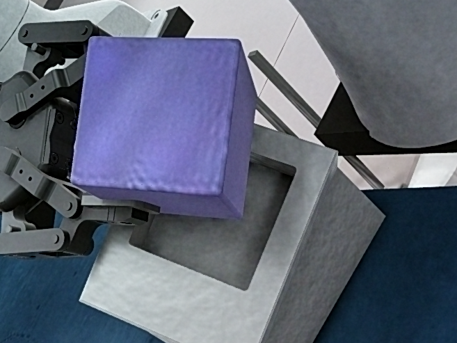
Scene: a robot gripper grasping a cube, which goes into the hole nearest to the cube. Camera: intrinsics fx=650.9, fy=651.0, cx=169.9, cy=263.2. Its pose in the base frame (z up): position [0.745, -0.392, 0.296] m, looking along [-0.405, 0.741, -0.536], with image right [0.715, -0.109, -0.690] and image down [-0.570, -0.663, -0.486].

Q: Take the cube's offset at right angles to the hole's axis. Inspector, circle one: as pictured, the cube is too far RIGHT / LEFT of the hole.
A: Left
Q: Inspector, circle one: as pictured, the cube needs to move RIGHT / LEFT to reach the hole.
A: Right
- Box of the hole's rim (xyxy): [127, 125, 297, 292]
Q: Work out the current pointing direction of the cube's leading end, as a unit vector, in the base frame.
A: [-0.27, 0.64, -0.72]
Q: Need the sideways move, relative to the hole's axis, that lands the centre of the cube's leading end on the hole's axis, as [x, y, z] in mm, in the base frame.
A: [-6.0, -25.8, -20.3]
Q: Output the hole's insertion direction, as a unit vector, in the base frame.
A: [-0.27, 0.63, -0.72]
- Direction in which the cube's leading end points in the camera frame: [0.23, 0.08, 0.97]
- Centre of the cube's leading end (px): [186, 152]
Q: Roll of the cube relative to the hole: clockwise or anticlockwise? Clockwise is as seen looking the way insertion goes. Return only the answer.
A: Anticlockwise
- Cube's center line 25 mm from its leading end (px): [176, 140]
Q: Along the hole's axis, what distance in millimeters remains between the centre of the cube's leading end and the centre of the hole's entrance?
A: Hard to tell when looking along the axis: roughly 0 to 11 mm. A side view would settle it.
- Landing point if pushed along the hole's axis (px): [187, 153]
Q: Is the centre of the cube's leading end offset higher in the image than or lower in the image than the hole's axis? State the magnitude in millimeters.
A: 30.8 mm higher
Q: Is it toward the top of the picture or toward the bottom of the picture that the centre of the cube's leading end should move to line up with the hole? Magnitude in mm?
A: 30.8 mm down
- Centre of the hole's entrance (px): [210, 206]
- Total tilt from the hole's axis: 1°
